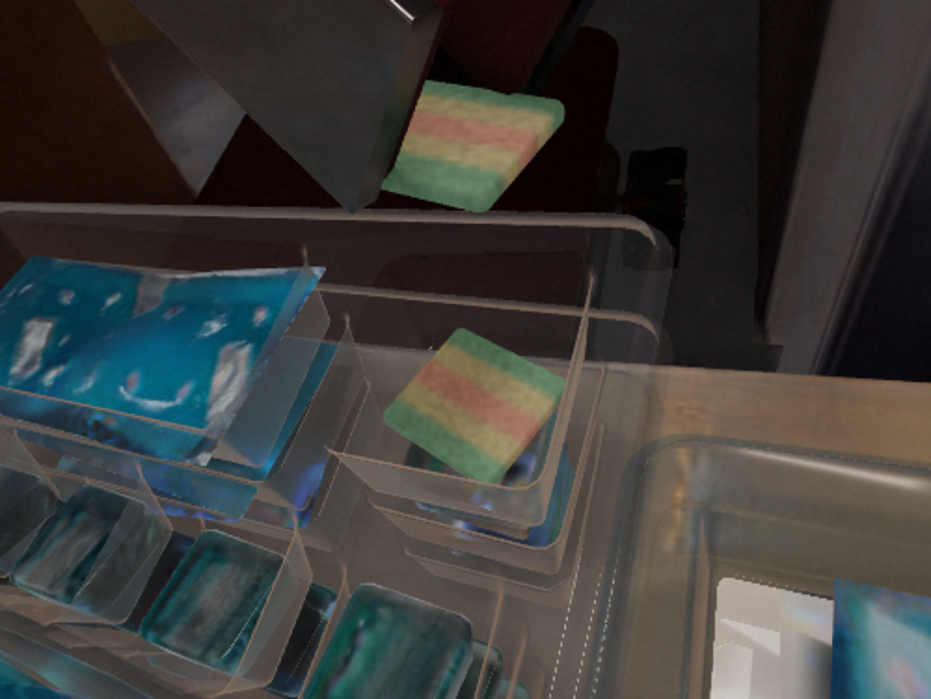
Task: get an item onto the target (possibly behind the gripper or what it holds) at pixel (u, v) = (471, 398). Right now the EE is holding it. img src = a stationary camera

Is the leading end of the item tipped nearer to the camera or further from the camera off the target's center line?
Nearer

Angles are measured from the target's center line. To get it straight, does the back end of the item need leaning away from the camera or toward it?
Toward the camera

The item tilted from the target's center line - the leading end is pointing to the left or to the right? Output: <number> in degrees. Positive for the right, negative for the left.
-10.1

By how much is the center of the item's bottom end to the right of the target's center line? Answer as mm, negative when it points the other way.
6

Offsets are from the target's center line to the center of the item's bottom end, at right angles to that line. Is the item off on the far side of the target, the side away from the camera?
Yes

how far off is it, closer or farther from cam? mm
farther, 9 mm

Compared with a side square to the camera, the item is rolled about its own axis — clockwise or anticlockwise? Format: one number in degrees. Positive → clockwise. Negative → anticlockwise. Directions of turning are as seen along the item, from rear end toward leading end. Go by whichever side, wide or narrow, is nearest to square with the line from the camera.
31.3

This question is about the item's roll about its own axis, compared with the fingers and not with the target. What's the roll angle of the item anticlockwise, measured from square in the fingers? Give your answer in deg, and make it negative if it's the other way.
13.4

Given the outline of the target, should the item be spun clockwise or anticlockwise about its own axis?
Clockwise

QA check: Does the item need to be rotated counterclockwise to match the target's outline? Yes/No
No

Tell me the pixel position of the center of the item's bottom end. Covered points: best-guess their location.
(443, 149)

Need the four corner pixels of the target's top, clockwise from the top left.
(458, 323), (572, 379), (487, 487), (377, 415)

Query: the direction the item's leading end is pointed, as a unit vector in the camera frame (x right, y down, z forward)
[0.13, 0.68, 0.72]

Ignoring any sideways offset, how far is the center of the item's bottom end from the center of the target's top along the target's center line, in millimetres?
38 mm
